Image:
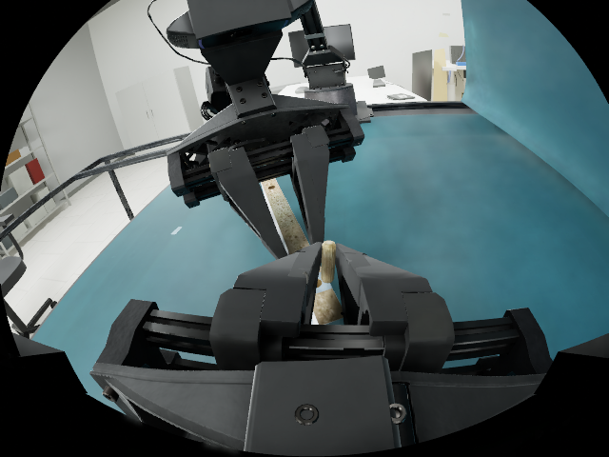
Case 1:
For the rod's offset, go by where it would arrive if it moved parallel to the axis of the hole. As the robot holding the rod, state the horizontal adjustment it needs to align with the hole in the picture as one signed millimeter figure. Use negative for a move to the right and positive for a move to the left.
+7.4 mm
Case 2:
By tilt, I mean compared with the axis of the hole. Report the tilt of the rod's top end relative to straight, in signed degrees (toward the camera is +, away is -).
-12°
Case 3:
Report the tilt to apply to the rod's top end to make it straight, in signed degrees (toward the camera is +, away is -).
+12°
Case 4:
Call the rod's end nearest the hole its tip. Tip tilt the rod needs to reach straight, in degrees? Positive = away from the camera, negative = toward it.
+12°
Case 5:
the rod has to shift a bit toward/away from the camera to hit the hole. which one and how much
away, 4.2 mm
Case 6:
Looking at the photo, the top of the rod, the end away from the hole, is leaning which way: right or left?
right
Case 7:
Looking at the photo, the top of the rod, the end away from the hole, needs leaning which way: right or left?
left
